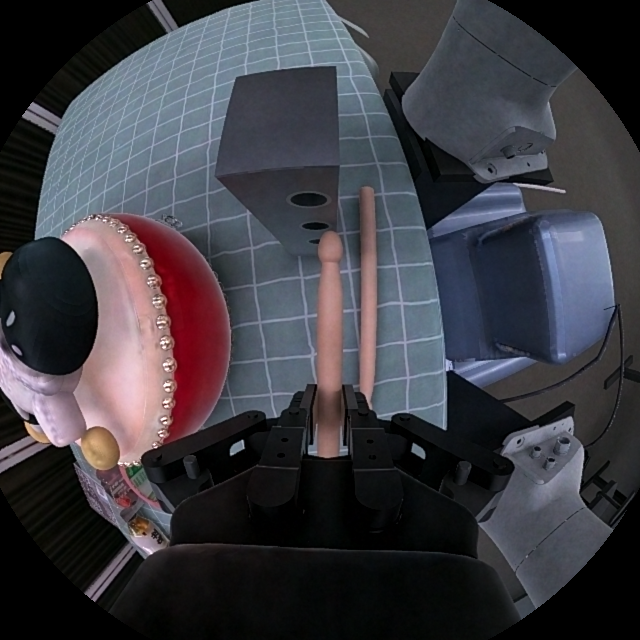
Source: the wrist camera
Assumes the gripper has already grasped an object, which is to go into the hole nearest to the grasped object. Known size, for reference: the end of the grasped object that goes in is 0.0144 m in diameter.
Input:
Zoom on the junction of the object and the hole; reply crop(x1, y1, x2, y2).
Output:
crop(270, 200, 390, 320)
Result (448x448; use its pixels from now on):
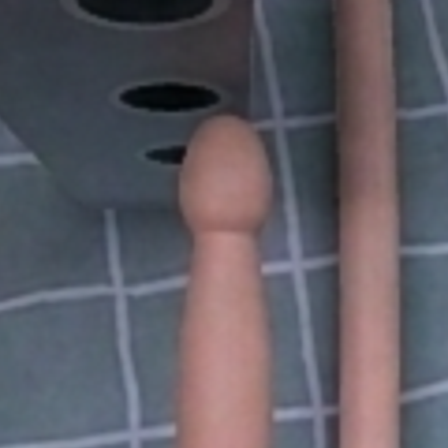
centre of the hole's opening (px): [169, 98]
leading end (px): [225, 116]
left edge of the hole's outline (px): [119, 98]
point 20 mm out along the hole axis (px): [168, 222]
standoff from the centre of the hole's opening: 3.6 mm
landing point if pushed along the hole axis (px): [225, 94]
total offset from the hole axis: 8.9 mm
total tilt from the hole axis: 2 degrees
